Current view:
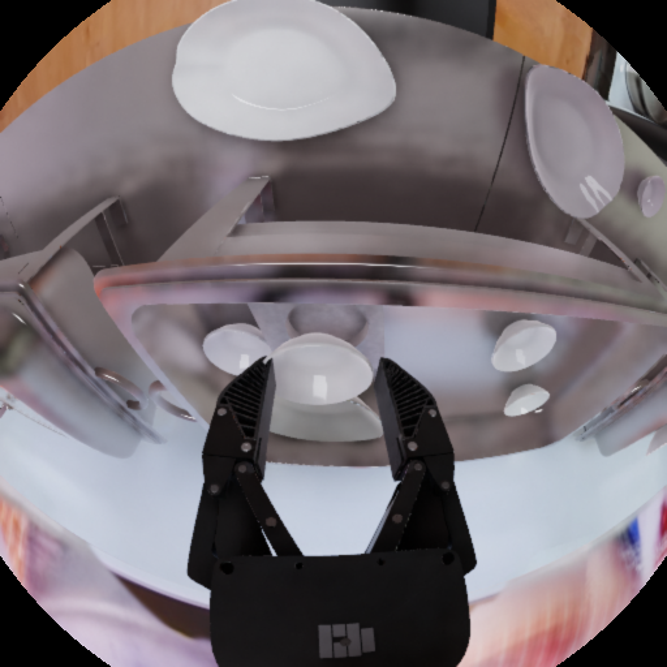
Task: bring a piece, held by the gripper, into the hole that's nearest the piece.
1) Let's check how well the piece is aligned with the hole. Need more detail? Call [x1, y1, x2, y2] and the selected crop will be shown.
[270, 250, 440, 420]
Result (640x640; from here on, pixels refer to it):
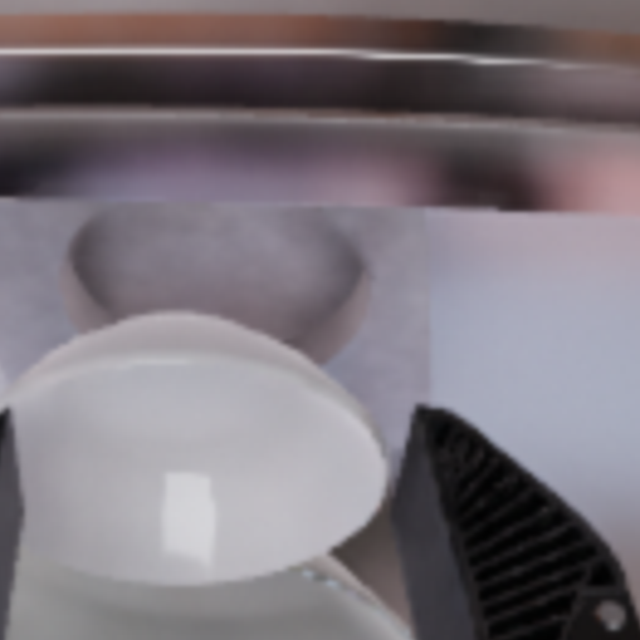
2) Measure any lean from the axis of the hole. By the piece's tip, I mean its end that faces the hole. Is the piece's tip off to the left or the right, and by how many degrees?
The left, 3°
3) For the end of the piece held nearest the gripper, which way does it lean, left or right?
right
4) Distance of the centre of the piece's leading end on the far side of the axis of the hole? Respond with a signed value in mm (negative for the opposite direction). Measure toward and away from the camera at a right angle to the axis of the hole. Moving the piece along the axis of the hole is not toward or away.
5.8
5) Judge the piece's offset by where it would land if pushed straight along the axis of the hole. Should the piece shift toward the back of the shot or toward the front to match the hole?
Toward the front
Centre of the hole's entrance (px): [213, 297]
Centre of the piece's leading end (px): [177, 376]
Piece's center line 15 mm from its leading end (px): [176, 447]
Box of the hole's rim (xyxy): [59, 179, 370, 391]
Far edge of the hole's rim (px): [205, 390]
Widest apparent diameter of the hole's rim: 311 px
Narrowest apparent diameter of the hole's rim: 209 px
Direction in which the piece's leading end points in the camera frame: [-0.03, -0.76, 0.65]
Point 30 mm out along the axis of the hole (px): [205, 433]
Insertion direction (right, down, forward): [0.03, -0.76, 0.65]
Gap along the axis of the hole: 14.3 mm
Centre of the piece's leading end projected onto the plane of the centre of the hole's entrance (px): [182, 315]
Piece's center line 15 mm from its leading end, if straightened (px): [171, 447]
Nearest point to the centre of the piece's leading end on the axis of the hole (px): [209, 358]
